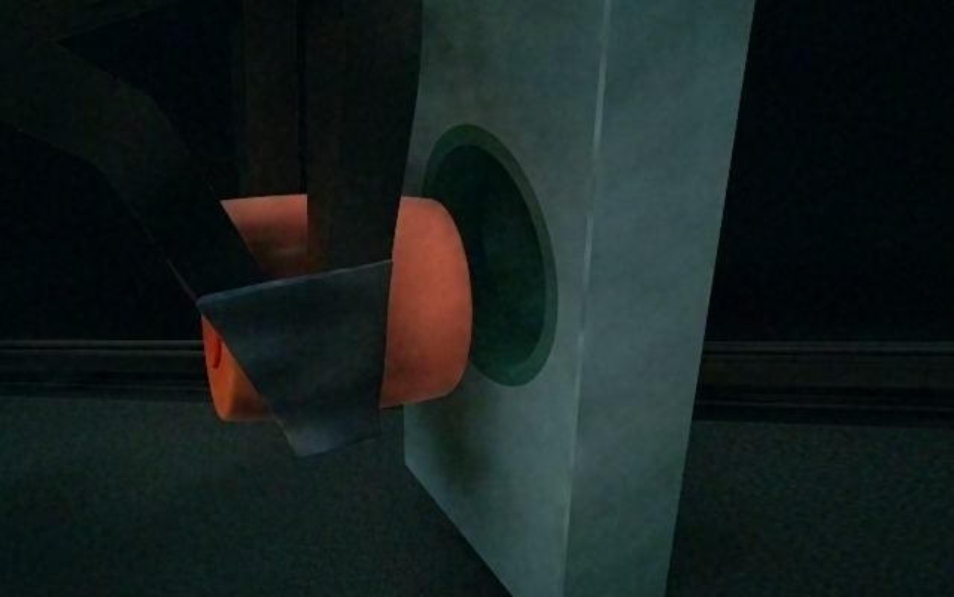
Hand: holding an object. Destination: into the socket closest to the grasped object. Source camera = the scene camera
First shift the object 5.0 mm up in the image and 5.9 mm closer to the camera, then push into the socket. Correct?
Not yet. Tilt the object's tail end 10° down in the image and 4° closer to the camera, pivoting on its leading end. Then make that move, and slide it straight in.
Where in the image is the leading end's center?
[435, 297]
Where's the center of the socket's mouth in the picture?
[481, 258]
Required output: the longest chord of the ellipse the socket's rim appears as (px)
228
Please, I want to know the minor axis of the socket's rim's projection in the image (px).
107
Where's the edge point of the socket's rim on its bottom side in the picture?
[508, 368]
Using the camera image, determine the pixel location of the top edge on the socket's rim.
[454, 147]
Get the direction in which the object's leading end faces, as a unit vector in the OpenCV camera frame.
[0.92, -0.06, 0.39]
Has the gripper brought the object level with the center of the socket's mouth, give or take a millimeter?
no
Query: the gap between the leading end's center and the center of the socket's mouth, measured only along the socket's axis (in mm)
8.2
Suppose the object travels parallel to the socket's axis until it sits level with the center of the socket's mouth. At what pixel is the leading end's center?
[473, 287]
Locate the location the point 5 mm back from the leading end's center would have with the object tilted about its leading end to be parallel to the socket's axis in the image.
[410, 303]
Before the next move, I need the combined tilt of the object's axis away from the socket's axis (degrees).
10
